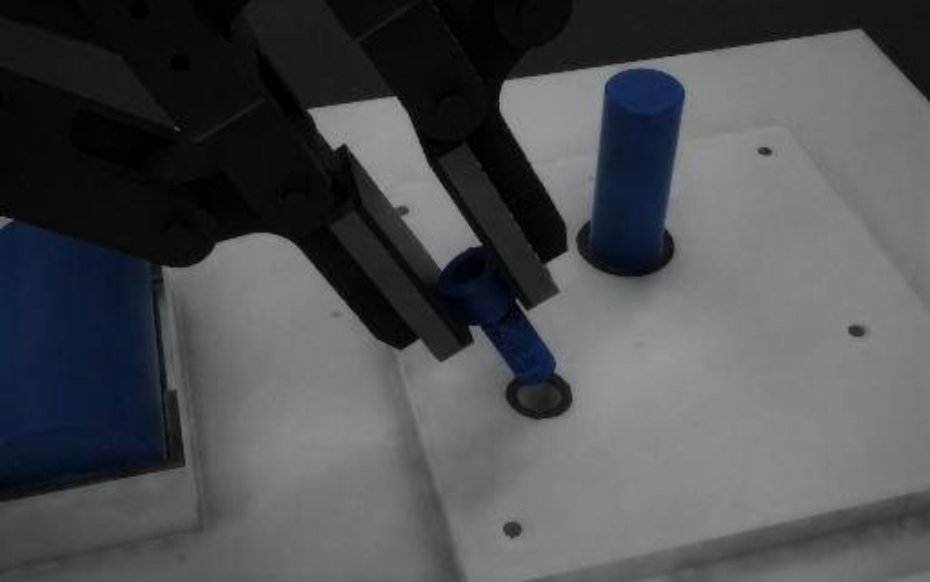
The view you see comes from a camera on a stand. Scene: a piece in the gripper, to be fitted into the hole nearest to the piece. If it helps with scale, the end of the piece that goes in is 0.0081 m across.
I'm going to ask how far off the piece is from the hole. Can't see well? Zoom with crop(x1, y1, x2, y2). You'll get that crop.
crop(450, 220, 670, 440)
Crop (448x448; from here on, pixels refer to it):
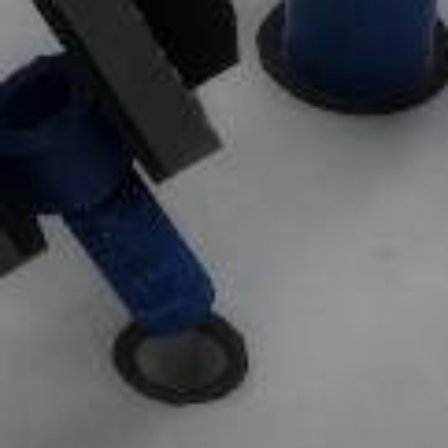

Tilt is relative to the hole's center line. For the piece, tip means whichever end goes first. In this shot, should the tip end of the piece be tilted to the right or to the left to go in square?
It should be tilted to the left.

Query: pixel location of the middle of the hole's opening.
(181, 354)

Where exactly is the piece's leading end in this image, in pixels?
(178, 307)

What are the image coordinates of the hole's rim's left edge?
(134, 351)

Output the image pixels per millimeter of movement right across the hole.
10.4

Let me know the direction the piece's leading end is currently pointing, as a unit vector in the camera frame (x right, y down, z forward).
[0.48, 0.66, 0.58]

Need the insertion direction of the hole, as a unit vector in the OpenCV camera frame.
[-0.01, 0.72, 0.69]

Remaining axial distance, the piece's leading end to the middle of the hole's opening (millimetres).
6 mm

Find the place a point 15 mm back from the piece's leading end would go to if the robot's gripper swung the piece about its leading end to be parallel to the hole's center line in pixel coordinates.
(186, 194)

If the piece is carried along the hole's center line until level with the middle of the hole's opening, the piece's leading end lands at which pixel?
(175, 352)

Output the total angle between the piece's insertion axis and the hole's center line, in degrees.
29
